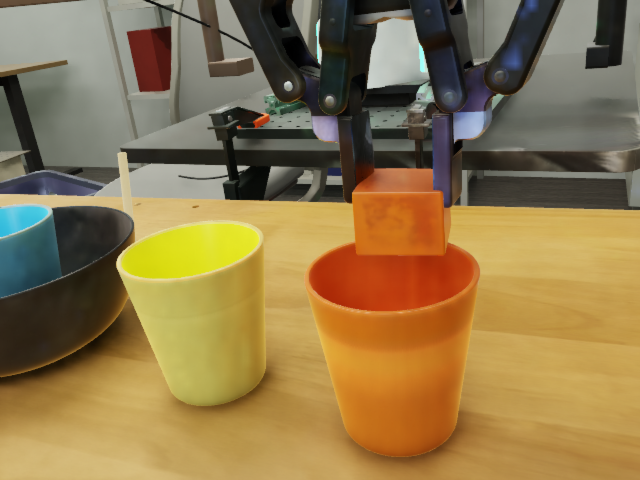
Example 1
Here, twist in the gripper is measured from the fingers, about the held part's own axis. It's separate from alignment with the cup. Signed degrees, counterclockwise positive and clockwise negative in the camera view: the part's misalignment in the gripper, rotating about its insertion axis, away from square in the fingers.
10°
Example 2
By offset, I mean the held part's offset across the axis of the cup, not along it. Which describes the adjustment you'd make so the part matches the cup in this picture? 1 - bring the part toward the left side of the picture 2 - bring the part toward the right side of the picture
1
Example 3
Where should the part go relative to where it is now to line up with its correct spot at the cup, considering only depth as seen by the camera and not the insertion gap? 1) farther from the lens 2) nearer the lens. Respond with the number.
2
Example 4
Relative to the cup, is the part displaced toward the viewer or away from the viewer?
Away from the viewer
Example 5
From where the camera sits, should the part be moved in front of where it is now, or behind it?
in front
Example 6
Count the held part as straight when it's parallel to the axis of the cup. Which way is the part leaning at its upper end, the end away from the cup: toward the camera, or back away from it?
Back away from it
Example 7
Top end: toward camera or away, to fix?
toward
